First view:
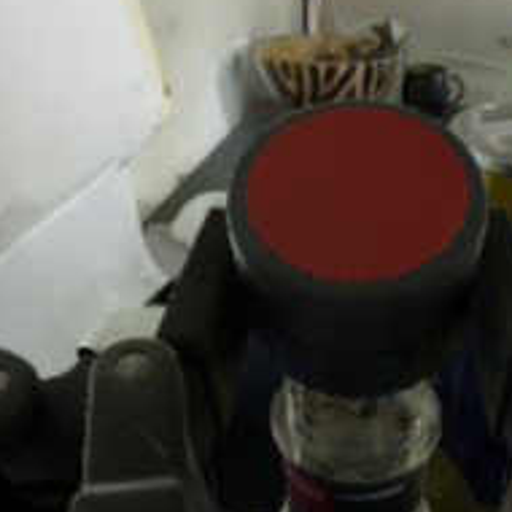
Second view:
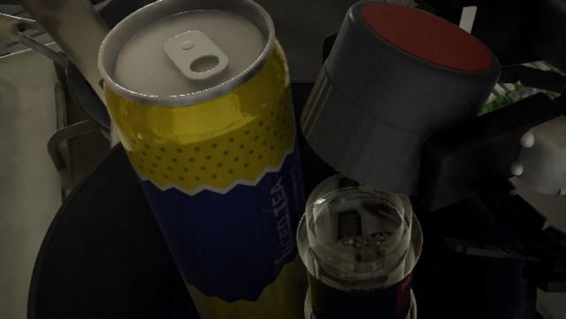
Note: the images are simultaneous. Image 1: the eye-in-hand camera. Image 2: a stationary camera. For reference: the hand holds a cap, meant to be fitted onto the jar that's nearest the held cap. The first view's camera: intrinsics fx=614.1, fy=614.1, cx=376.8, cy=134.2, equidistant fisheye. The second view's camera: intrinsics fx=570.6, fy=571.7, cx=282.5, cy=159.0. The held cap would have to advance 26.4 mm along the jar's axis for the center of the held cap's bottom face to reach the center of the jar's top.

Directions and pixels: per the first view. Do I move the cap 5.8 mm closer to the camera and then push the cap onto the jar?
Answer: Not yet. That move goes the wrong way. Swing the cap's back end 25.6° farther from the camera, pivoting on its lower end. Shift the cap 5.8 mm farther from the camera. Then guide it straight on.
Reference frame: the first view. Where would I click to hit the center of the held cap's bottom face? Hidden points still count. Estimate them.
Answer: (358, 294)
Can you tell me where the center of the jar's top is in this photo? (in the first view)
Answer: (357, 373)
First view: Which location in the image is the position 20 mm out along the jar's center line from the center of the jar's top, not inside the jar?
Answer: (357, 303)
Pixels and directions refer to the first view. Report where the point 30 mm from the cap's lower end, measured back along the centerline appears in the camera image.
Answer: (356, 199)
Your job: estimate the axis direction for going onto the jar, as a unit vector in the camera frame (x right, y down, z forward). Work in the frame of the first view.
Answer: [-0.02, 0.94, 0.34]
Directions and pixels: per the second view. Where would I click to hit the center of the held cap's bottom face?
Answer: (374, 142)
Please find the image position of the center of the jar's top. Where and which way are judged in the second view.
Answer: (358, 209)
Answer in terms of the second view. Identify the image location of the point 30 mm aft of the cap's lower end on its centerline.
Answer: (420, 48)
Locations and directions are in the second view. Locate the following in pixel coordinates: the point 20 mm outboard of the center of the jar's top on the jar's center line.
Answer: (357, 166)
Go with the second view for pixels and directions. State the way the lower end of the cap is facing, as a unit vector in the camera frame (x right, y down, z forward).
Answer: [-0.29, 0.78, 0.56]
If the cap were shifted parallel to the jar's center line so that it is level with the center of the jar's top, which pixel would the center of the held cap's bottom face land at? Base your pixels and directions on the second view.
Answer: (373, 201)
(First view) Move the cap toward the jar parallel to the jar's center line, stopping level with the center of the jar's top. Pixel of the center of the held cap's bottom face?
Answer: (357, 390)
